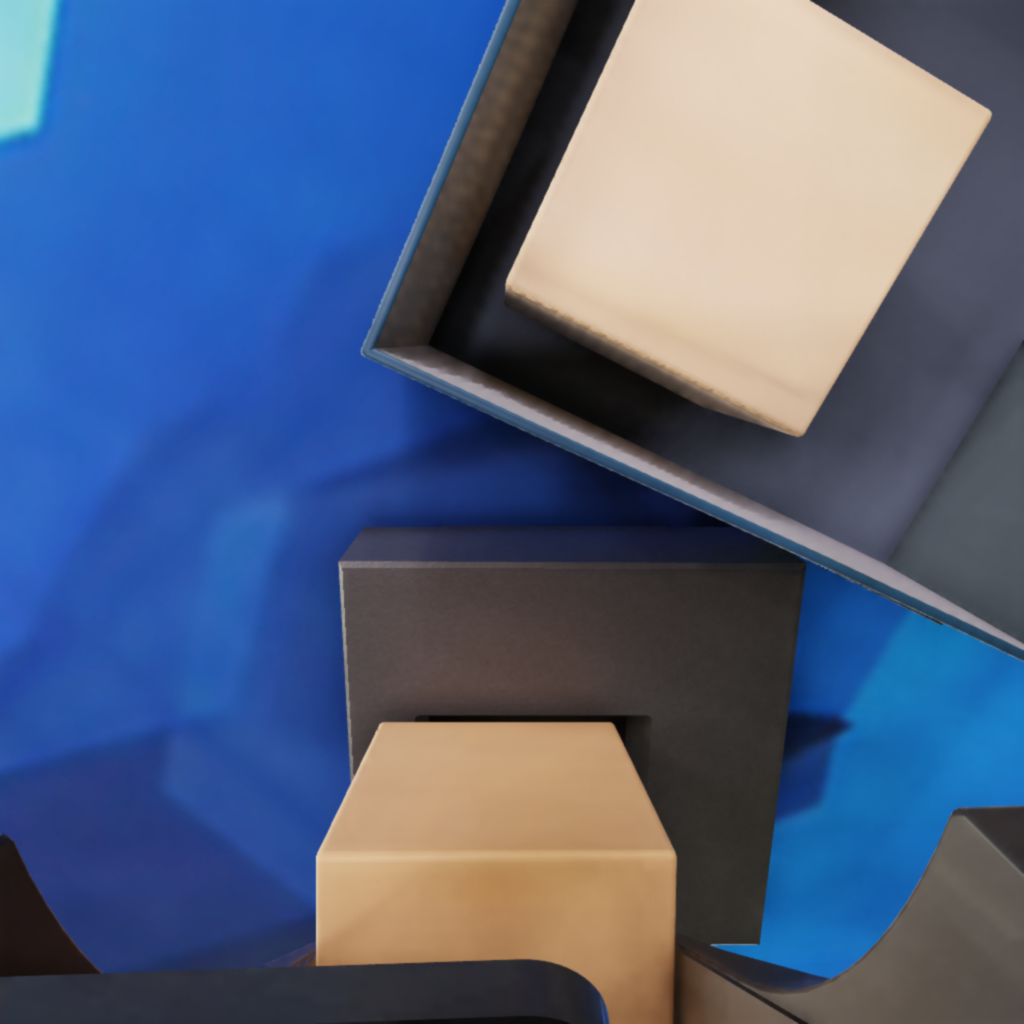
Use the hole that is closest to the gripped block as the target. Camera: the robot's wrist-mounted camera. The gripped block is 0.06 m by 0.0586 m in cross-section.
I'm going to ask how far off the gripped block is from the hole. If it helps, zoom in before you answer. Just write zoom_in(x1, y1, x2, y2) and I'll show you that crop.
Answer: zoom_in(250, 484, 790, 1024)
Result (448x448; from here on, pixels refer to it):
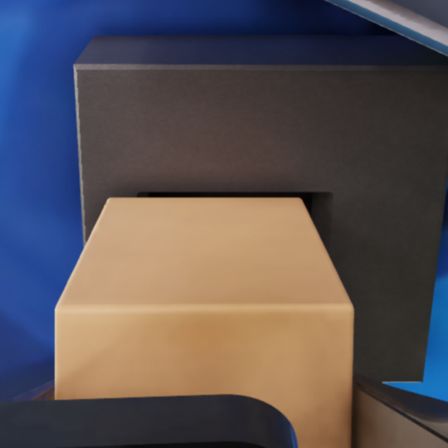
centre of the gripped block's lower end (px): [204, 293]
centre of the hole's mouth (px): [233, 278]
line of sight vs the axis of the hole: 39°
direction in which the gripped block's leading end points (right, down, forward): [-0.02, -0.05, 1.00]
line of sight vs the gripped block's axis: 29°
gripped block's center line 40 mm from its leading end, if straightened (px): [203, 415]
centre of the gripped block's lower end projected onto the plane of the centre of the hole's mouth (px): [204, 269]
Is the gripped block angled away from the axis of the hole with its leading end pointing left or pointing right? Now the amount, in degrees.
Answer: left, 1°
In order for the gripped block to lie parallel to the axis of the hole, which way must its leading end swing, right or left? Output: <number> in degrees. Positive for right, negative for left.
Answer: 1
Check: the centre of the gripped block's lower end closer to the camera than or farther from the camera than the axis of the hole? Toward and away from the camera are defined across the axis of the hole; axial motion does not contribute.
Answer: closer
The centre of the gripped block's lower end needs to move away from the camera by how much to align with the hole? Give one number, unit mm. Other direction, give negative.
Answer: 3.8
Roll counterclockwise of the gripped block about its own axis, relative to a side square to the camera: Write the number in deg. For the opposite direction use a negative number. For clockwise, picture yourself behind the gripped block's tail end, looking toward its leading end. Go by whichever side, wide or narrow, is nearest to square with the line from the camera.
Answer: 0
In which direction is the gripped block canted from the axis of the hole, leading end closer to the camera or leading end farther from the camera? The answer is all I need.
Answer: farther
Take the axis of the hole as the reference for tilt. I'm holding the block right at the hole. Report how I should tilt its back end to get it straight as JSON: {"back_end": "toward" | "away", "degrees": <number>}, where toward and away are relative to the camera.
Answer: {"back_end": "away", "degrees": 11}
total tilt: 11°
